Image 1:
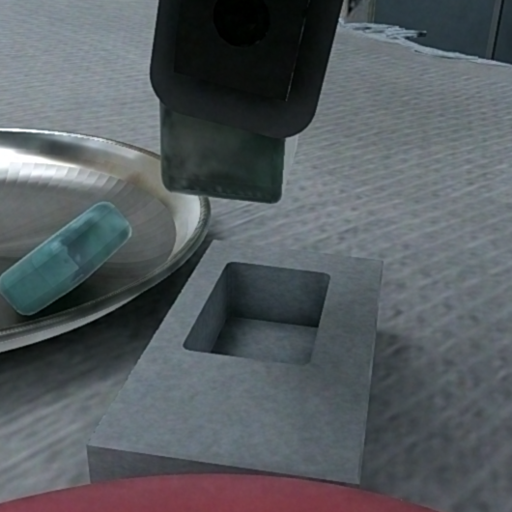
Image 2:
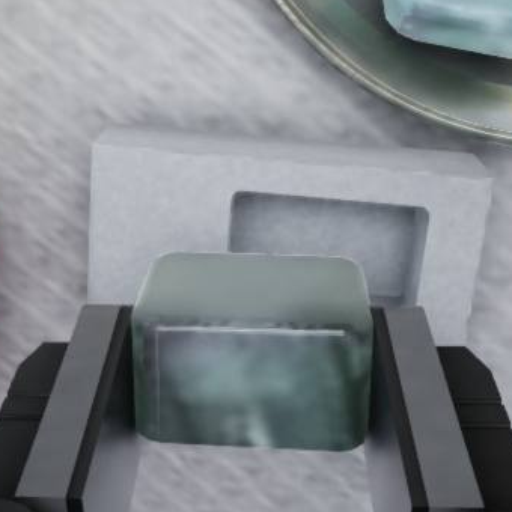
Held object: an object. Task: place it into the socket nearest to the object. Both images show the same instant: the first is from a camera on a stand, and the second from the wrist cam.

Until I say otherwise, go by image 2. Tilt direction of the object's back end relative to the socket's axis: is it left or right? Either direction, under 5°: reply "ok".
ok
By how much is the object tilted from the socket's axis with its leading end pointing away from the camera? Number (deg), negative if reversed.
-1
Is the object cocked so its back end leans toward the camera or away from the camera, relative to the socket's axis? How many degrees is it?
away, 1°
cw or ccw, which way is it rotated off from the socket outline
ccw
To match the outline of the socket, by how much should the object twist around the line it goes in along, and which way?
Clockwise, 4°.
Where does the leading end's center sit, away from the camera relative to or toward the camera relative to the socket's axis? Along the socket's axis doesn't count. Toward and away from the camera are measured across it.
toward
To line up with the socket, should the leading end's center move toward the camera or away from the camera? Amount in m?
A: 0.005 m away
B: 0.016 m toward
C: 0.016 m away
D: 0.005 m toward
A
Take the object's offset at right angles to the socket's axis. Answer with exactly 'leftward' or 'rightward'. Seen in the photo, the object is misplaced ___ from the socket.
leftward
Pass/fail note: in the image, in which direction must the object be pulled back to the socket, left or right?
Right
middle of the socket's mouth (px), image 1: (263, 307)
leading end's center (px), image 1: (236, 171)
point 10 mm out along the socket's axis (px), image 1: (265, 264)
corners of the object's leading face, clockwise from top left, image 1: (200, 139), (297, 150), (280, 210), (160, 197)
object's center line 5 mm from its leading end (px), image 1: (237, 143)
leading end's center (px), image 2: (256, 306)
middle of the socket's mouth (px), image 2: (323, 259)
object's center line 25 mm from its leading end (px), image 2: (249, 388)
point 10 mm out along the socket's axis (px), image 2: (325, 279)
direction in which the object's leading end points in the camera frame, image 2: [0.10, -0.32, 0.94]
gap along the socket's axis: 0.034 m
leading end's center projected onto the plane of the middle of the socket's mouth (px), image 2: (261, 236)
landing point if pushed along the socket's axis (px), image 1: (233, 336)
